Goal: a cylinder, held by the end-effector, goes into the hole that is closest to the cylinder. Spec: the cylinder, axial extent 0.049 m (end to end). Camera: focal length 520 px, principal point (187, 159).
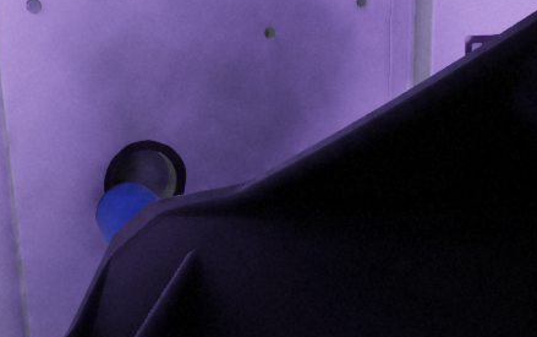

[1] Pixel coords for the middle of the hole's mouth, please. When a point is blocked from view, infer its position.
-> (146, 182)
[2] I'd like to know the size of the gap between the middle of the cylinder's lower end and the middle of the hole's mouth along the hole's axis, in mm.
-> 5.2 mm
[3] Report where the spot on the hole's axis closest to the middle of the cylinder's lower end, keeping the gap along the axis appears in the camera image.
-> (151, 186)
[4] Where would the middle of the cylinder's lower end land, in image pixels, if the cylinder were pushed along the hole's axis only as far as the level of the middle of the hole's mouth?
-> (123, 208)
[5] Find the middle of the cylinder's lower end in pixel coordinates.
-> (127, 213)
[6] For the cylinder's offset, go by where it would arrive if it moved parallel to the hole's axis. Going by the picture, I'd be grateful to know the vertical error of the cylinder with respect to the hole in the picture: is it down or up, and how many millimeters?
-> Down, 6.4 mm
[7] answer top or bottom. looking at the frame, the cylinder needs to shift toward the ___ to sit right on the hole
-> top
